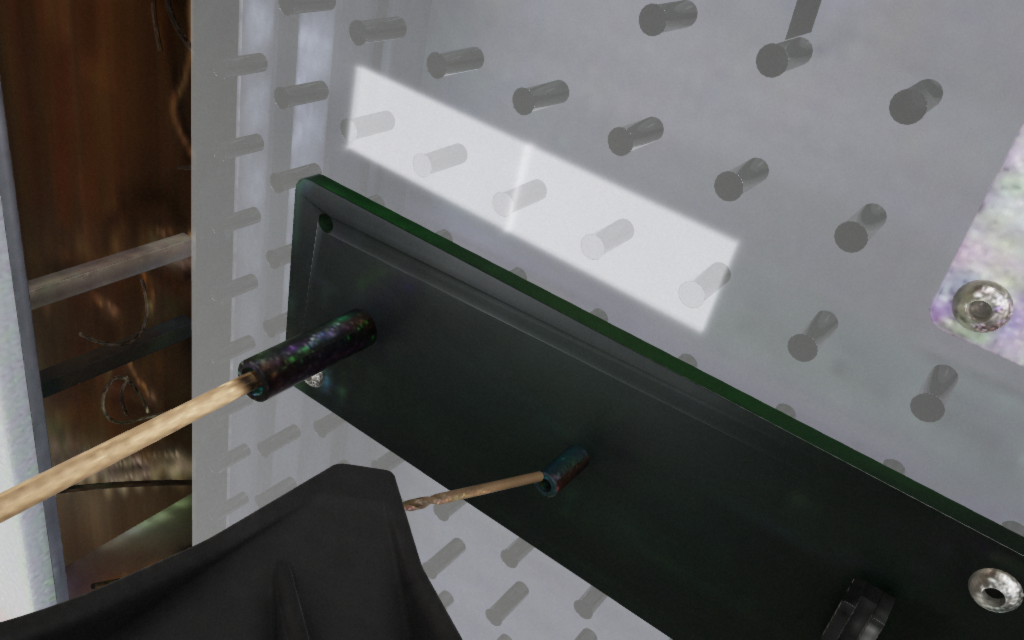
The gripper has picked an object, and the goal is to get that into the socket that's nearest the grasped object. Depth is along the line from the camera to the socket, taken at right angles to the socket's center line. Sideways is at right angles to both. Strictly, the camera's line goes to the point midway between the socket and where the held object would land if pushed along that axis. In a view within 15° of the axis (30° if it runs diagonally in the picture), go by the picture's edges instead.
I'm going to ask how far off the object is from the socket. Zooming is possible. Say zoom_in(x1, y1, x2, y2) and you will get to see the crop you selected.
zoom_in(460, 440, 610, 590)
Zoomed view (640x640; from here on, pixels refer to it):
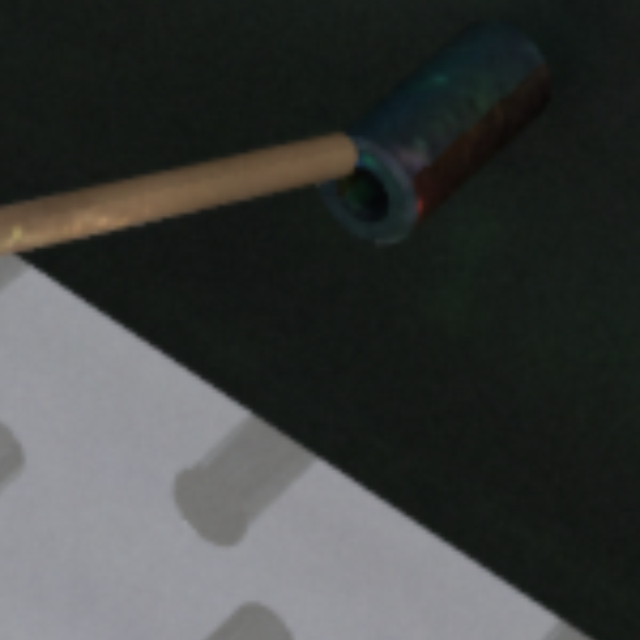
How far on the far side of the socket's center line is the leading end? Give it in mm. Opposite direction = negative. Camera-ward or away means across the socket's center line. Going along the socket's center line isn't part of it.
-2.7
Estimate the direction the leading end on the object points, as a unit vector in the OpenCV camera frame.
[0.72, -0.04, 0.69]
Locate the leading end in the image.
[344, 153]
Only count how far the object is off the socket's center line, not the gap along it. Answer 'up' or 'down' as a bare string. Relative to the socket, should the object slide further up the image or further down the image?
down
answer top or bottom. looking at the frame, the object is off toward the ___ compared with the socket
top
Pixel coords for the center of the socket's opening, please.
[362, 194]
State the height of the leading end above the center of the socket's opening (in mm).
1.8
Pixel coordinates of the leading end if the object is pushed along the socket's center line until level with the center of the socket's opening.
[362, 138]
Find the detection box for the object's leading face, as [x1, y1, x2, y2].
[328, 132, 359, 175]
